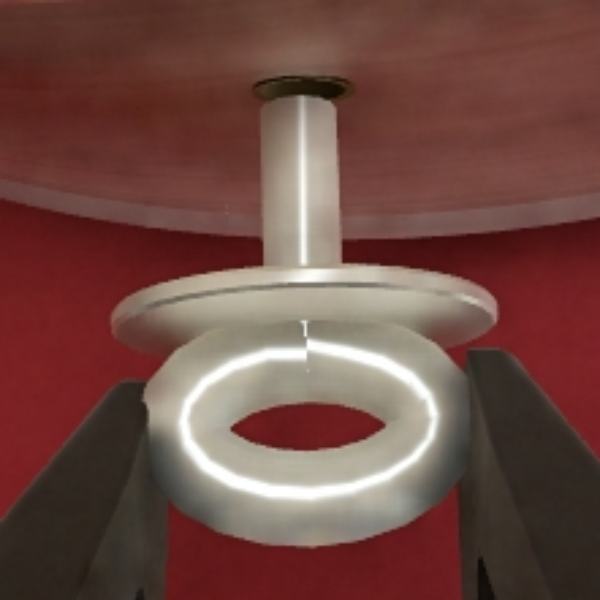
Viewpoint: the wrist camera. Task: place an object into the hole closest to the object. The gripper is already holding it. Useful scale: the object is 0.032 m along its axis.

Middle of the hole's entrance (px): (303, 93)
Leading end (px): (297, 109)
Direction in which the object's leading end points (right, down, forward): [-0.04, -0.96, 0.28]
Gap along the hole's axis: 2.2 mm
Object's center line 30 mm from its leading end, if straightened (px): (306, 524)
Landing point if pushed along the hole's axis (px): (297, 80)

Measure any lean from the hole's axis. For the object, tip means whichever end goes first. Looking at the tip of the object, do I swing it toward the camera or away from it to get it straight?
Toward

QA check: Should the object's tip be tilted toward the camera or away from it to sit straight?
The tip should be tilted 6° toward the camera.

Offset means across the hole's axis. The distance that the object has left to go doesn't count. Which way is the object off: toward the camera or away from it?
Toward the camera, 3.7 mm.
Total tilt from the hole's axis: 6 deg
